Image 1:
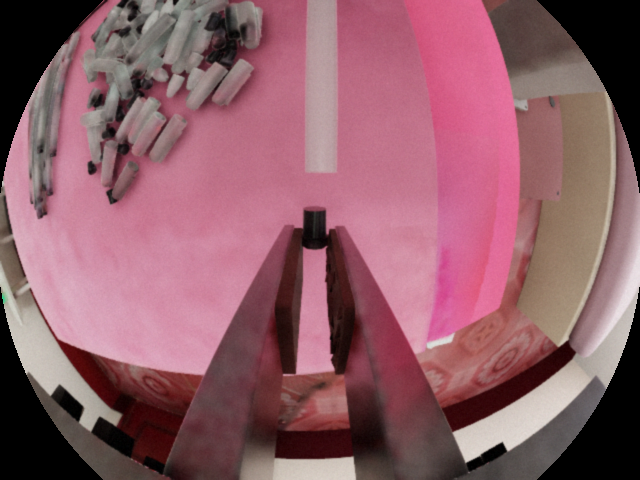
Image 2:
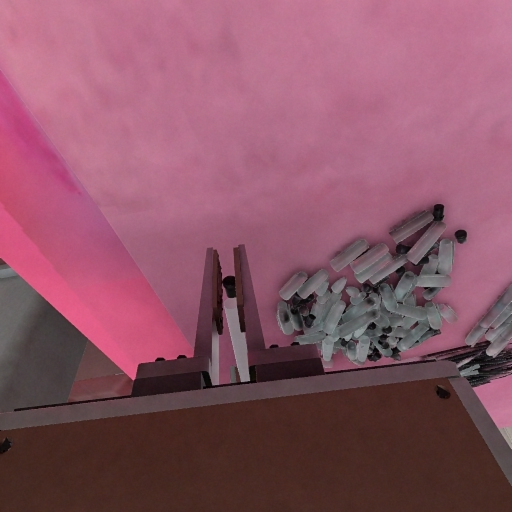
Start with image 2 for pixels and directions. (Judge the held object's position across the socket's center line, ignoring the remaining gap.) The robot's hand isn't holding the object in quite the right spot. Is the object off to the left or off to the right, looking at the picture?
It's off to the right.
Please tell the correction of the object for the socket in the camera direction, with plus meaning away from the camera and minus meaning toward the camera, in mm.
+3 mm
